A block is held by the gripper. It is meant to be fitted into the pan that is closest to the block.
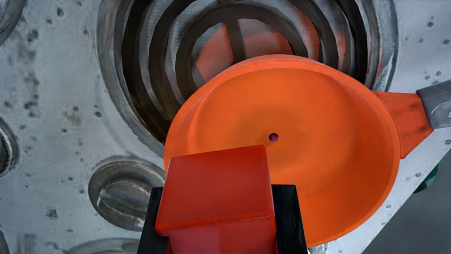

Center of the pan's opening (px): (278, 170)
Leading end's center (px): (225, 184)
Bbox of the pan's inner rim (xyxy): [171, 68, 392, 246]
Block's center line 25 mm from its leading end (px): (223, 246)
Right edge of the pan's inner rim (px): (390, 174)
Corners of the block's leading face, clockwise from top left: (169, 155), (265, 142), (275, 209), (191, 220)
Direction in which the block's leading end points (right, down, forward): [0.02, -0.55, 0.83]
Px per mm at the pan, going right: 2.6
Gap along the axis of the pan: 23 mm
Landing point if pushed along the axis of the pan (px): (230, 146)
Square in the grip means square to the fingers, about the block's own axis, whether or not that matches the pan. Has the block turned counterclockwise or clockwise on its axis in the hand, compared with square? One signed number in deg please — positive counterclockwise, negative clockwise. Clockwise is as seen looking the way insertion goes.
8
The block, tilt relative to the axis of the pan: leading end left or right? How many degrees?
Left, 4°
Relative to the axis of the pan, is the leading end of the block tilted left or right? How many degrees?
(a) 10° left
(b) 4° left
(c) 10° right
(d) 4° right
b
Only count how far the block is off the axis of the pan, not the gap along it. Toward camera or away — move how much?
10 mm away from the camera.
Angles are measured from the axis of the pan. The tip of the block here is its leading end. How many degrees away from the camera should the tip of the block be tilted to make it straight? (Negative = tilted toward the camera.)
3°
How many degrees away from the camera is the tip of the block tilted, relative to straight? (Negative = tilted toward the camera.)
-3°
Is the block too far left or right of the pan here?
left
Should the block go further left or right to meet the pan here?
right
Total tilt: 5°
